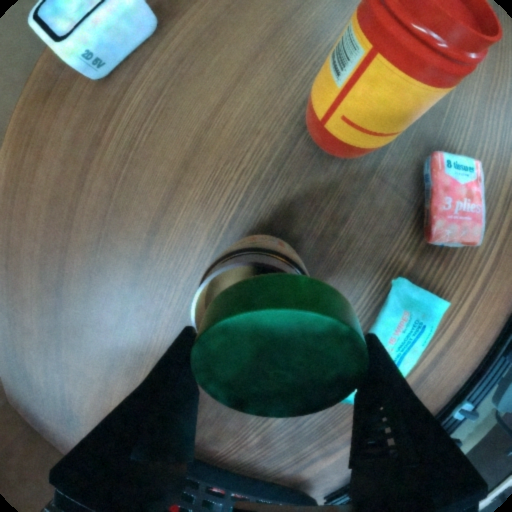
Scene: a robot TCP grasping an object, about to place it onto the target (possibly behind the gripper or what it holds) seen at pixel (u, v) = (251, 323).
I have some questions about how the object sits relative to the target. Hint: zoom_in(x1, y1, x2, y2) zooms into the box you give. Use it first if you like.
zoom_in(100, 170, 400, 470)
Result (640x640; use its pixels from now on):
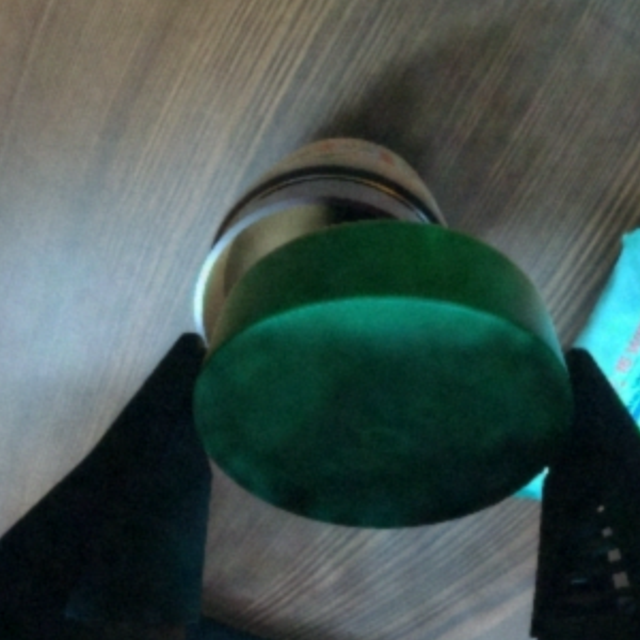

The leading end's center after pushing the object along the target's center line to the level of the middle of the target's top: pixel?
(383, 338)

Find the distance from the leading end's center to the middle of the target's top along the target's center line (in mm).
11.9 mm

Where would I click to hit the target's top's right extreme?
(457, 336)

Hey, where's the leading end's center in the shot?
(383, 366)

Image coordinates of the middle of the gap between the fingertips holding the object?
(384, 362)

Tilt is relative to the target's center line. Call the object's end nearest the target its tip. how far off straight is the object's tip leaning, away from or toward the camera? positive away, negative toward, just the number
-14°

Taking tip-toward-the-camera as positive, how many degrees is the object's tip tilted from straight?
14 degrees

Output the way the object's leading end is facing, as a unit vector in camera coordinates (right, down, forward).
[0.09, -0.42, 0.90]

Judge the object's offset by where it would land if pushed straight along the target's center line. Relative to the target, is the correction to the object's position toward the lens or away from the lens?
Toward the lens

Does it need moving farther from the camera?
No.

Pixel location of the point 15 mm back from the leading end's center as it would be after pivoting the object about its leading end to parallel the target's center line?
(384, 410)

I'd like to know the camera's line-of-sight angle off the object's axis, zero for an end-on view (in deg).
45°

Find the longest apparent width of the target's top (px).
265 px

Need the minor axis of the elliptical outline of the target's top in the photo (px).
233 px
